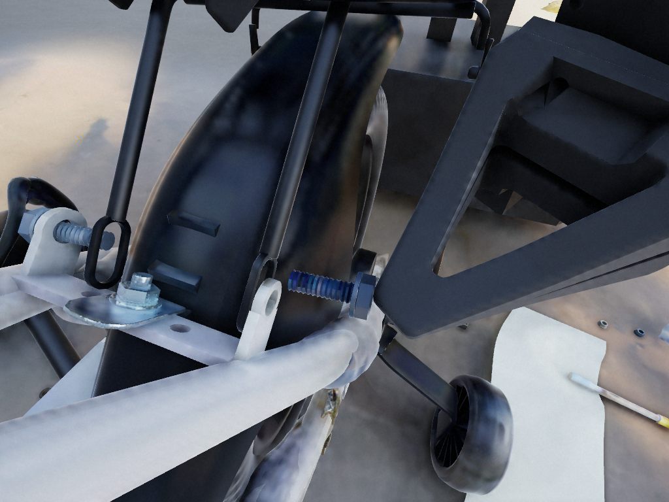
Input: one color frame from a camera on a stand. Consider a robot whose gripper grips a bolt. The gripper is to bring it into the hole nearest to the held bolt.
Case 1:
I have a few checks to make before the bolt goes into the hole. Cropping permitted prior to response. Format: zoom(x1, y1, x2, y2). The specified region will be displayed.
zoom(200, 190, 380, 370)
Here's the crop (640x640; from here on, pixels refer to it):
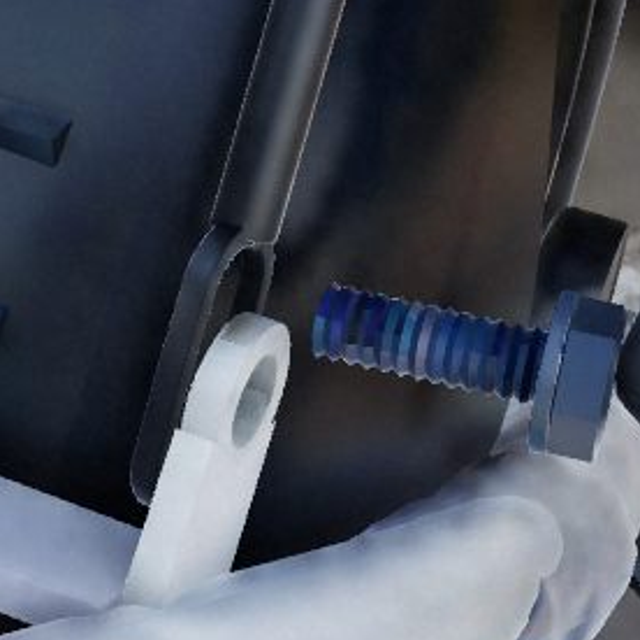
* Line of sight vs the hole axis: 71.8°
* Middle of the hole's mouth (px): [255, 401]
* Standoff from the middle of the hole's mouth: 2.7 mm
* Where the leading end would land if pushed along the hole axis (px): [292, 309]
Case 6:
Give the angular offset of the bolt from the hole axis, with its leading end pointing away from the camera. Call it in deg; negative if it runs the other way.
-0.5
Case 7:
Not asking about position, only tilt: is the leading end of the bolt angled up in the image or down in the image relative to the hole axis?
Down
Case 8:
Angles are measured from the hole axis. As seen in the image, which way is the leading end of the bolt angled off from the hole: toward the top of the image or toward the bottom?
bottom
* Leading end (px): [325, 319]
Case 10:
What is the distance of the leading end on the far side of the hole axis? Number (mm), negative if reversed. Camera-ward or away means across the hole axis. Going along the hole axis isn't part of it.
+1.4
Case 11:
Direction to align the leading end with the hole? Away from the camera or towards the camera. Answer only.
Towards
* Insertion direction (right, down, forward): [-0.95, -0.27, 0.18]
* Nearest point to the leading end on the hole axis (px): [289, 412]
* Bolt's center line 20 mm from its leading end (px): [586, 378]
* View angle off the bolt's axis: 74.6°
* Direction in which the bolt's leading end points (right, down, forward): [-0.97, -0.20, 0.16]
